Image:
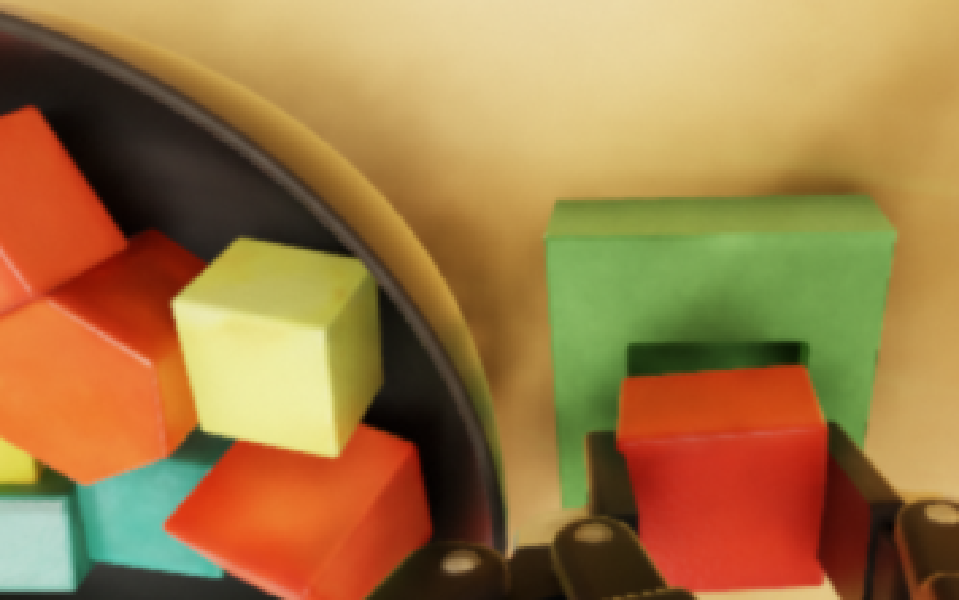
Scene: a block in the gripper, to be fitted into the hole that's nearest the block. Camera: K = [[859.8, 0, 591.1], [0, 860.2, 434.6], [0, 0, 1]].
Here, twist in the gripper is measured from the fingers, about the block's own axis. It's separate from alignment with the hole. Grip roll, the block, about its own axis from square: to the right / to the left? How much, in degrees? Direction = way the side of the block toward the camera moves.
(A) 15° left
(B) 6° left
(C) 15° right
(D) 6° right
B
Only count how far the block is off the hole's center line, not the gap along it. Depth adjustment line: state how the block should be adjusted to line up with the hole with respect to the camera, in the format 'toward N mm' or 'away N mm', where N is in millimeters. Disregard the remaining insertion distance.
toward 1.5 mm
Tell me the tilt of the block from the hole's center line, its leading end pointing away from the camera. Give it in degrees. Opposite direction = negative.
2
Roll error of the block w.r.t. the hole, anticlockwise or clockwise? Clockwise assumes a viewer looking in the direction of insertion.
Anticlockwise
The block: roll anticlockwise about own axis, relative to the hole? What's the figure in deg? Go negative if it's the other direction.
5
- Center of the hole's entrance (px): (714, 419)
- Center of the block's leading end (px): (716, 447)
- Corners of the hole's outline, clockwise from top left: (626, 342), (810, 341), (795, 489), (628, 489)
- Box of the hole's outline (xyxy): [626, 341, 810, 489]
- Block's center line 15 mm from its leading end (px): (721, 486)
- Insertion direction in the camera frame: [0.06, -0.52, 0.85]
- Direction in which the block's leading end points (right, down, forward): [0.07, -0.49, 0.87]
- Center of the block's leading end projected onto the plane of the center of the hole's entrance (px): (713, 425)
